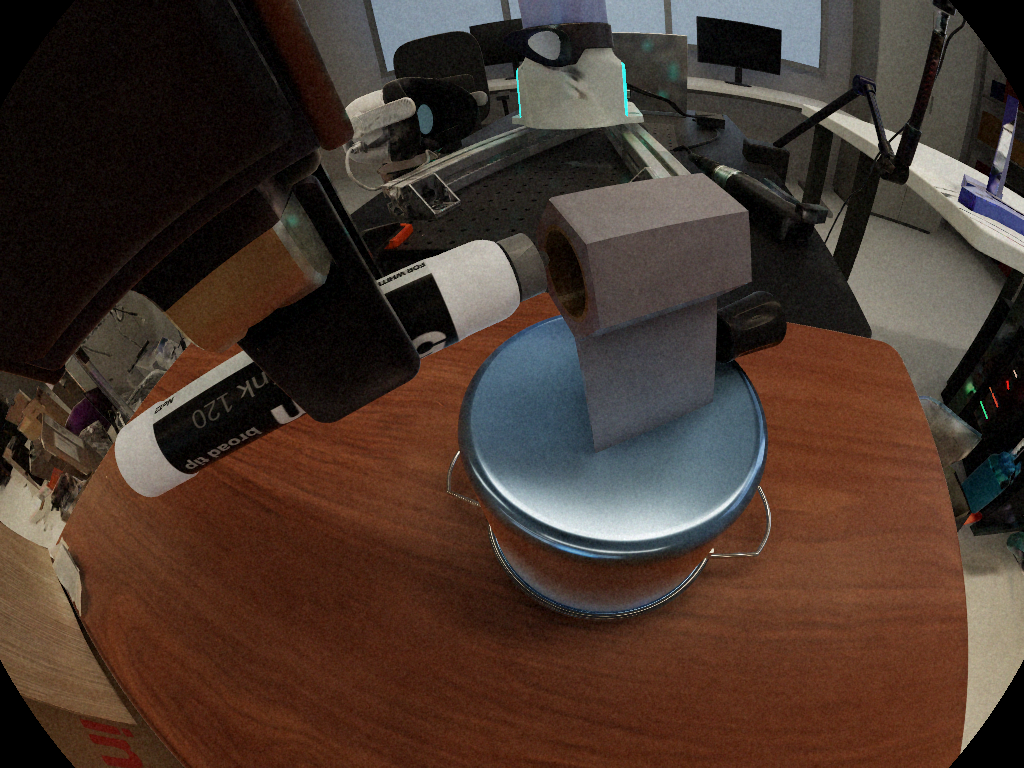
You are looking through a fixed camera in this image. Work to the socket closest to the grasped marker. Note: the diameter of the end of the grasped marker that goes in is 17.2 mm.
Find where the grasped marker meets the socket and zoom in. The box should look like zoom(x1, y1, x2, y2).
zoom(380, 130, 640, 390)
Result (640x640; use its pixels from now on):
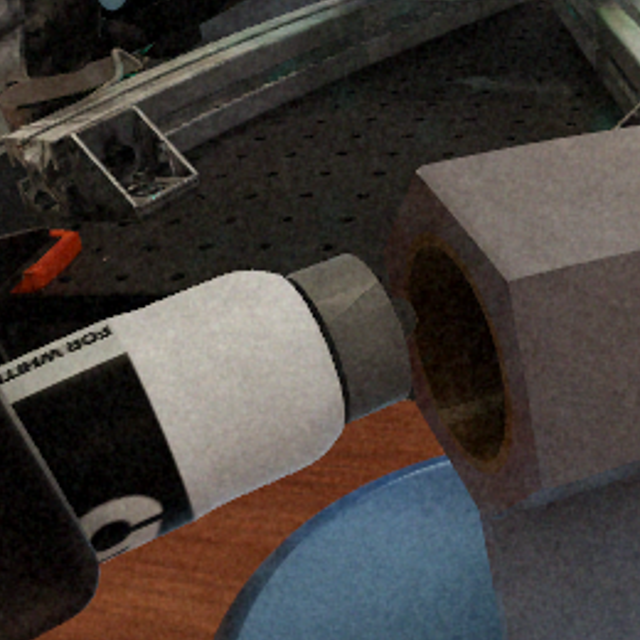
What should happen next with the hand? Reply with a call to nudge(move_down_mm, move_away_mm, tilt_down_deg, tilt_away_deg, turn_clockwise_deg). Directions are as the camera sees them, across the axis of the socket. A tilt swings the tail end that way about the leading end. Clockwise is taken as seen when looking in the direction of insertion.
nudge(4.2, -3.7, -6, 3, 0)
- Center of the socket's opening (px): (454, 354)
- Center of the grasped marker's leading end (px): (414, 311)
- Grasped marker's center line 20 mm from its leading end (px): (189, 403)
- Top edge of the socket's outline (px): (422, 246)
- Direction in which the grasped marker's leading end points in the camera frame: [0.89, -0.42, 0.15]
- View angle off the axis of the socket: 71°
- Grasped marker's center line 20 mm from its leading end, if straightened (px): (179, 380)
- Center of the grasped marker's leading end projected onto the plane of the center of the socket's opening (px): (425, 308)
